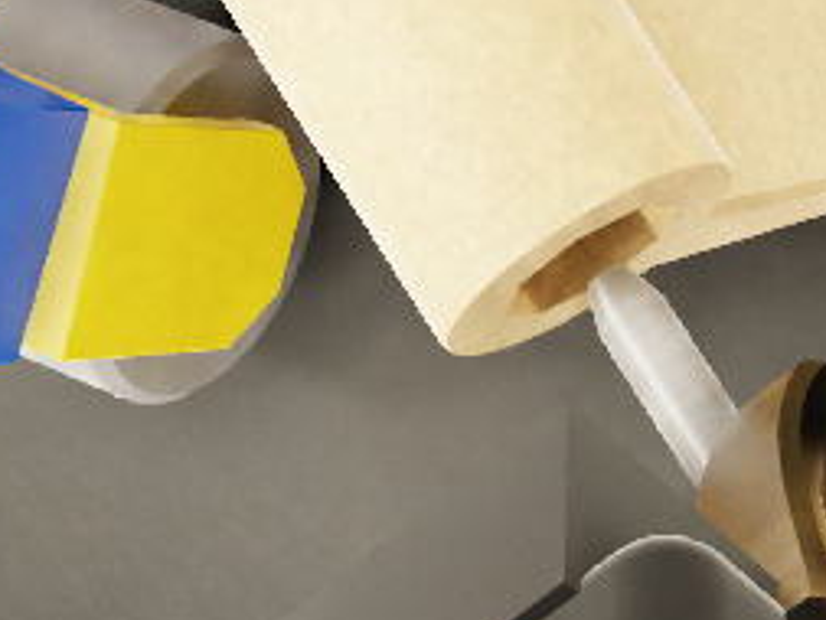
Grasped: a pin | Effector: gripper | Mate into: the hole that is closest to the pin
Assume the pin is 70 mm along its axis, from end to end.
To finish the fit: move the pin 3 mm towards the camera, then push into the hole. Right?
No. That move goes the wrong way. Shift the pin 3 mm away from the camera. Then guide it straight in.
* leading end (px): (605, 275)
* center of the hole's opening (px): (590, 261)
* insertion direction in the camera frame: [-0.54, -0.84, 0.09]
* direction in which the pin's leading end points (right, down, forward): [-0.54, -0.84, 0.11]
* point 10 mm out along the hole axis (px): (657, 364)
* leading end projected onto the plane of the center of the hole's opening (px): (590, 251)
